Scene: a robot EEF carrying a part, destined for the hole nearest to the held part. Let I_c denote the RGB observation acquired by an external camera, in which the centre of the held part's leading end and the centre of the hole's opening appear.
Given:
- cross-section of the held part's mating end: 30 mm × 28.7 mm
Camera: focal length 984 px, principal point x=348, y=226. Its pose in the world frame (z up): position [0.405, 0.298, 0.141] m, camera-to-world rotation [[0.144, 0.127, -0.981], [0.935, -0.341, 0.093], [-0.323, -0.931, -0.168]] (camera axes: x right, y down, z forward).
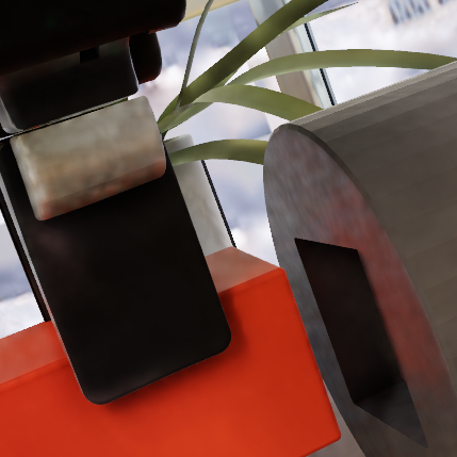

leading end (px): x=285, y=335
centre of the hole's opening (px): x=356, y=335
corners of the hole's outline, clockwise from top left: x=293, y=237, x=360, y=250, x=430, y=450, x=352, y=403
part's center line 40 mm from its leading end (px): x=46, y=439
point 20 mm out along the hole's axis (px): x=247, y=384
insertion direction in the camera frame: [0.88, -0.36, 0.30]
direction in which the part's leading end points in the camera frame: [0.88, -0.36, 0.31]
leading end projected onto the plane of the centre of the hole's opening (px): x=346, y=308
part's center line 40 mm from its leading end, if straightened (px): x=46, y=440
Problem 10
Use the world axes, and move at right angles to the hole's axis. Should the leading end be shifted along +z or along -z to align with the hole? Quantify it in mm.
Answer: -z, 4.9 mm
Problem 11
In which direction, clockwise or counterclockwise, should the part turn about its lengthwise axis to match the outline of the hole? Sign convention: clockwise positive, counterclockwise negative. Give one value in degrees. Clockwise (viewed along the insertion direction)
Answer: -3
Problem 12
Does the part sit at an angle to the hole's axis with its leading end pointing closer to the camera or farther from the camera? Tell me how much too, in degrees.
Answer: farther, 1°
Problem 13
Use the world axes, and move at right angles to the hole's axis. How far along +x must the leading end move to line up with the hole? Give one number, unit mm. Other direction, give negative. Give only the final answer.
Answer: -0.2
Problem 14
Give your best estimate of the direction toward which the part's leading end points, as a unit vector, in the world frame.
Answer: [-0.23, 0.97, 0.00]
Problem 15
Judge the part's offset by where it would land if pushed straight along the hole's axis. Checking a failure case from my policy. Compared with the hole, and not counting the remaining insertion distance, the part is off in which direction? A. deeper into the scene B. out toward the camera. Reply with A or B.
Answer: B
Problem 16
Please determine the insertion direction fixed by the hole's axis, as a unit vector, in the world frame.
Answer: [-0.22, 0.98, 0.00]
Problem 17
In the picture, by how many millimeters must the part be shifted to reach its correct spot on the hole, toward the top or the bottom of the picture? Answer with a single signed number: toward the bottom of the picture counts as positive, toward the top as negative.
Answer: +4.7 mm
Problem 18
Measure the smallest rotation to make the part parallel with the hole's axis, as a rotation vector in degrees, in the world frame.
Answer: [0, 0, -1]
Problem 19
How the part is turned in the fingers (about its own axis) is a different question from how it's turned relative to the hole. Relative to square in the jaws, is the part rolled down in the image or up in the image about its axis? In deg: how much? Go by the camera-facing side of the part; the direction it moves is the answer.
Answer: down, 2°
